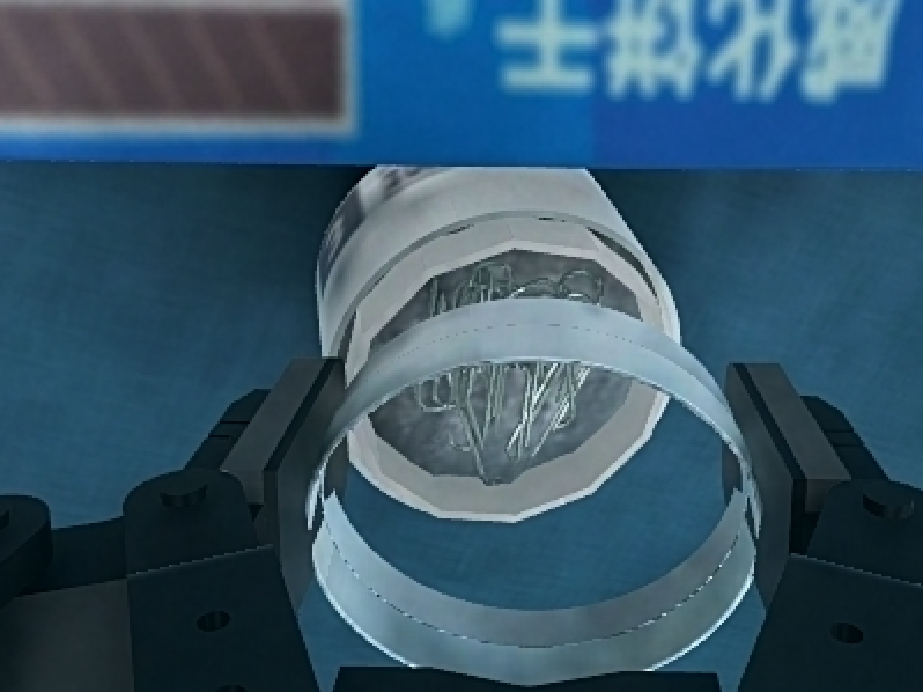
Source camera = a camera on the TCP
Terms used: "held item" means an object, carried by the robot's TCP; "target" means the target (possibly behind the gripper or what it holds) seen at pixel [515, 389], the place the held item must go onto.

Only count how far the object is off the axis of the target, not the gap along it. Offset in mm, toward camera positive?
-2.4 mm
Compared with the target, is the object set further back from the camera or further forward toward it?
Further back
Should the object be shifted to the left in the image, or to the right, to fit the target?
It should be shifted to the right.
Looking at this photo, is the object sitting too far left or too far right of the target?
It's sitting too far left.
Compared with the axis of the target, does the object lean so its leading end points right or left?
right
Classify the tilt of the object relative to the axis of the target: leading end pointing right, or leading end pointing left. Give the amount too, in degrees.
right, 14 degrees
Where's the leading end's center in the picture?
(533, 467)
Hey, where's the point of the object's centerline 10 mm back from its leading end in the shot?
(533, 522)
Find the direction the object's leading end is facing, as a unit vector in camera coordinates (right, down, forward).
[0.02, -0.45, 0.89]
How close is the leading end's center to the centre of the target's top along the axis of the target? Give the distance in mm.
14.8 mm
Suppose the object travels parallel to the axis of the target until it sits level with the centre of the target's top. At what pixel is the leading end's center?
(511, 405)
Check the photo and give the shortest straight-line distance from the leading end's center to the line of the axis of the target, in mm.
2.8 mm
